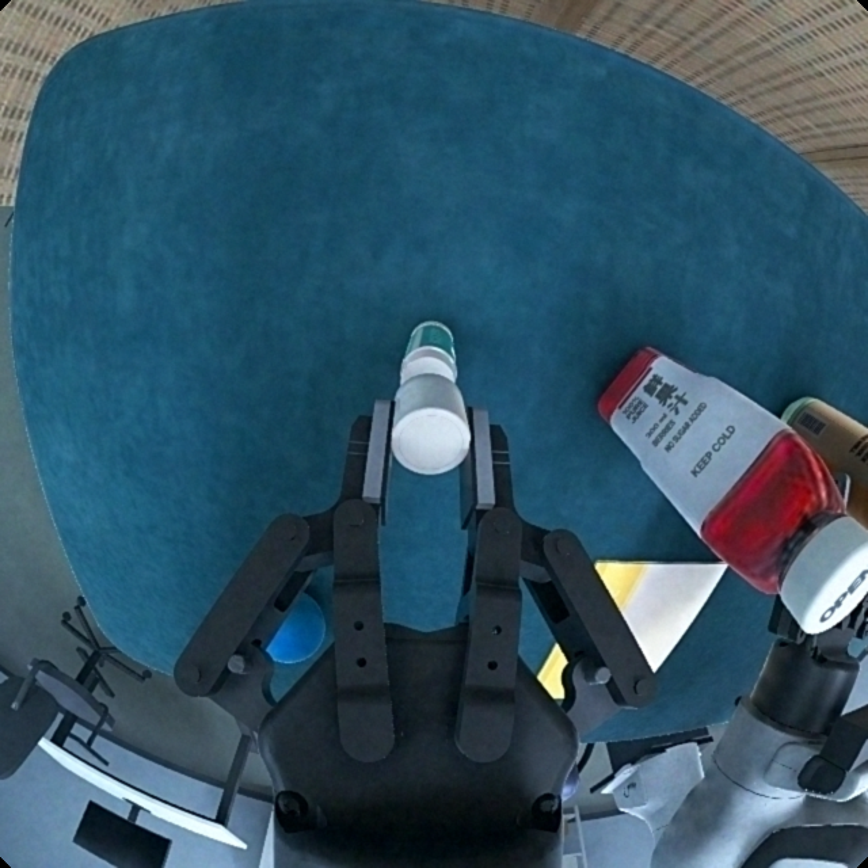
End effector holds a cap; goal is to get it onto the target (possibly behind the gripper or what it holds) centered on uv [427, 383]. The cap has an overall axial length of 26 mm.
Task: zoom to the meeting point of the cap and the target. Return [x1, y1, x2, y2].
[370, 340, 530, 500]
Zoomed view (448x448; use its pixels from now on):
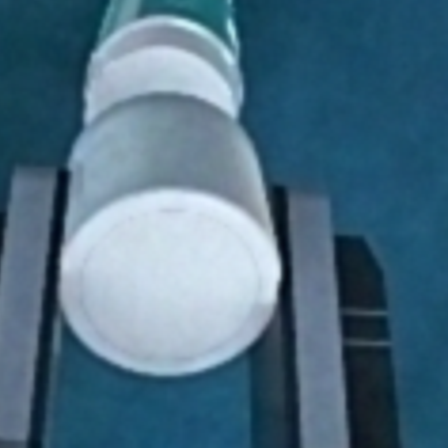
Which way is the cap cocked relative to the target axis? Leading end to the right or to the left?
left
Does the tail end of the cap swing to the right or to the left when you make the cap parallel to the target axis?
left
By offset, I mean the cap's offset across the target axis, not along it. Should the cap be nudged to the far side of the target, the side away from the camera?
No
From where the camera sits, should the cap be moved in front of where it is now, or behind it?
in front
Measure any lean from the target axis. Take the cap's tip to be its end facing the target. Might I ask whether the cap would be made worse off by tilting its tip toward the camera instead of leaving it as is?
Yes
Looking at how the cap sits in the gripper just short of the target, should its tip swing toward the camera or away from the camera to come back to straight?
Its tip should swing 8° away from the camera.
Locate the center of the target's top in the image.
(160, 120)
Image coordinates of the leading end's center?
(162, 179)
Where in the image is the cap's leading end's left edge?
(66, 172)
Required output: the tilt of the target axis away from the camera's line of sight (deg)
17 degrees
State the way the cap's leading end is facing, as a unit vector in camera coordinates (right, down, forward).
[-0.04, -0.53, 0.84]
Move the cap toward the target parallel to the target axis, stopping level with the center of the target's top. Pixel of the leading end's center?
(166, 136)
